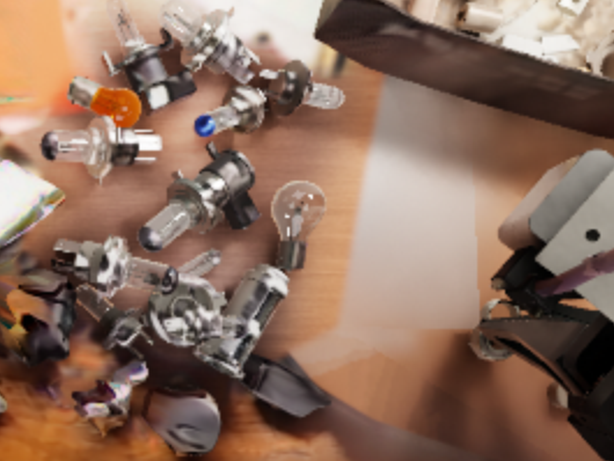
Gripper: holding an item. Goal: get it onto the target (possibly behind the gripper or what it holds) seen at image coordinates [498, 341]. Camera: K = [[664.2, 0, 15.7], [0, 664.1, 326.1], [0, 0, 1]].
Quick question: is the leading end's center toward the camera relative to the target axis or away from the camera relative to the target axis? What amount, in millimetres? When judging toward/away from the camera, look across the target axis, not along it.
Toward, 2.2 mm

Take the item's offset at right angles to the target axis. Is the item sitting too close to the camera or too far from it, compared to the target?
Too close

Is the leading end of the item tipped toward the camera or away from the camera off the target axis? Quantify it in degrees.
Away, 4°

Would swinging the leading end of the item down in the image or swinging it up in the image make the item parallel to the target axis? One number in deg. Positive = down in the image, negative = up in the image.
3
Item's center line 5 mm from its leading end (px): (501, 315)
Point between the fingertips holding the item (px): (500, 313)
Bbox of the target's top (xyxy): [479, 321, 518, 360]
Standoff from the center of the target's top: 3.0 mm
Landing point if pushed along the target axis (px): (492, 316)
